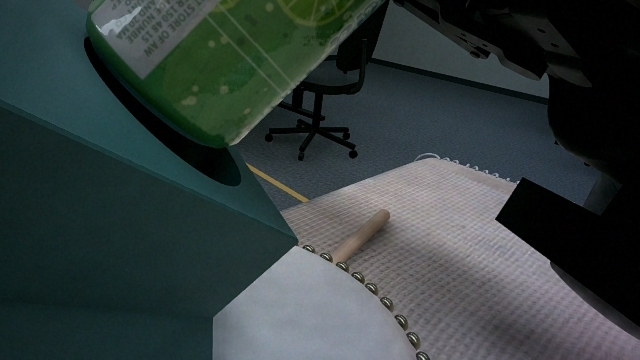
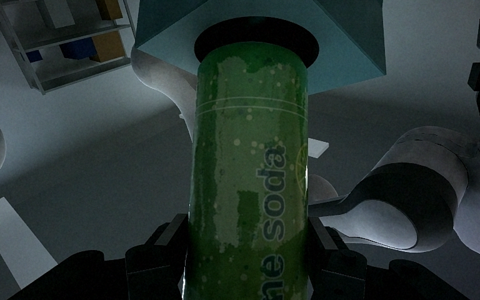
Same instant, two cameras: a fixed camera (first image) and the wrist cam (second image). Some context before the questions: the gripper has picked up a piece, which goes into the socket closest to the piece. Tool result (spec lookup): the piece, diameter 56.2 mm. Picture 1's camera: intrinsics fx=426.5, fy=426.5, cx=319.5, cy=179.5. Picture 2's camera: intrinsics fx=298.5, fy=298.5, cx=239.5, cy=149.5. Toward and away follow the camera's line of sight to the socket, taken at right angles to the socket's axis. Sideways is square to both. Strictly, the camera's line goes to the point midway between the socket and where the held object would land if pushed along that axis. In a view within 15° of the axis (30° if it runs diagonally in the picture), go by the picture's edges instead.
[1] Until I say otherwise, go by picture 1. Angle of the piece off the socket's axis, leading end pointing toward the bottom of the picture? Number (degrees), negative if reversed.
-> 1
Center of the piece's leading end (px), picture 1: (157, 92)
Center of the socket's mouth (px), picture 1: (172, 113)
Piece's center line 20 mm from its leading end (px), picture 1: (202, 46)
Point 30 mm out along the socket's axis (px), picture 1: (241, 47)
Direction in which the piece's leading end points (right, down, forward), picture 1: [-0.73, 0.68, 0.10]
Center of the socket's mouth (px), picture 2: (255, 55)
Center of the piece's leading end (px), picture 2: (252, 64)
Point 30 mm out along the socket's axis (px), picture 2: (254, 112)
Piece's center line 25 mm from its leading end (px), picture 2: (251, 110)
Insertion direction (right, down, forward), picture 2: [0.04, -0.98, 0.20]
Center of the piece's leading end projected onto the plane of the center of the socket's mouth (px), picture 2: (252, 62)
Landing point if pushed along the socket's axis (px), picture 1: (154, 94)

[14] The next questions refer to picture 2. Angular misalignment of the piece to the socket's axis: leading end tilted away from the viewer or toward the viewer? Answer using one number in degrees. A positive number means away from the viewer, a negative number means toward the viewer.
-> -1

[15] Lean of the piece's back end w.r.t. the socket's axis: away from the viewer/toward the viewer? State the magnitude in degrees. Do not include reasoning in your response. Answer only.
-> Away, 1 degree
